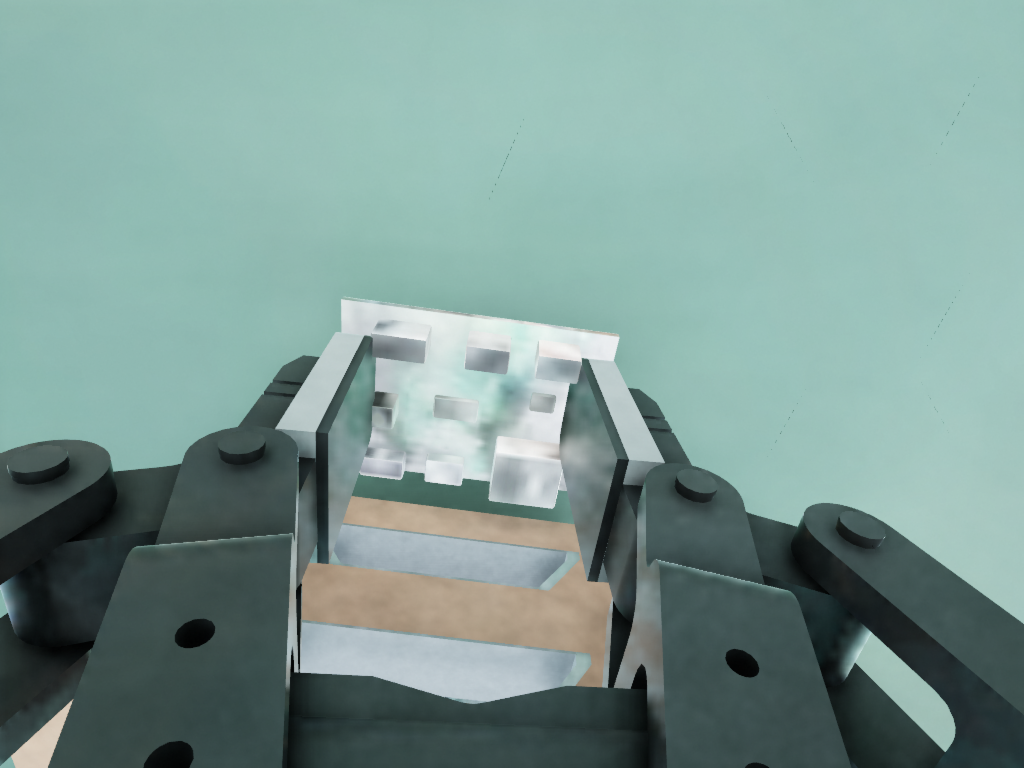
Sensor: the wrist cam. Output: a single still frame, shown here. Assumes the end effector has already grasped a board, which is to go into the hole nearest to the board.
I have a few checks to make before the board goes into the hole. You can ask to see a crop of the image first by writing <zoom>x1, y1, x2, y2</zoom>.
<zoom>180, 230, 660, 710</zoom>
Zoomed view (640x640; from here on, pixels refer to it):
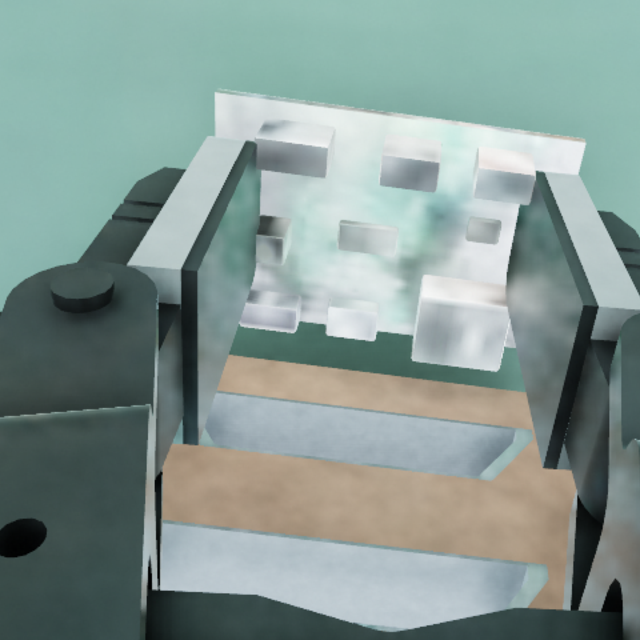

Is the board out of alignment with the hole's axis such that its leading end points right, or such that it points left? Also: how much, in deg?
0°

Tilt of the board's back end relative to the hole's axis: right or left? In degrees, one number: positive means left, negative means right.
0

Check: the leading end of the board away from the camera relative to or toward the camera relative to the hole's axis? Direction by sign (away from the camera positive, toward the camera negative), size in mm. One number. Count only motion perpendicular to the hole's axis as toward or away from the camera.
3.6

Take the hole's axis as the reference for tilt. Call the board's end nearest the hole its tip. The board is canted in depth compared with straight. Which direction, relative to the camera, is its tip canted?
Away from the camera

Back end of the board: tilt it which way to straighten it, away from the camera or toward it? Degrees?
Away from the camera, 3°

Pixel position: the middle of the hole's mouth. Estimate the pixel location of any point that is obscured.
(350, 434)

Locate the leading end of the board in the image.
(375, 342)

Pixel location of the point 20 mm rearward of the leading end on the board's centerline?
(387, 238)

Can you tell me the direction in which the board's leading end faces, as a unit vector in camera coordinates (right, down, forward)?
[-0.13, 0.86, 0.50]

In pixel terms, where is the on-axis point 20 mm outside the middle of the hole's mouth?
(361, 336)

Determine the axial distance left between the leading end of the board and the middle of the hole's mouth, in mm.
16.5 mm

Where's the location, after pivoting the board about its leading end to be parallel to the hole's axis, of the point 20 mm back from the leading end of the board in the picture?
(388, 234)

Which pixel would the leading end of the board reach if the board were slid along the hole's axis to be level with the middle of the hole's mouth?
(365, 420)
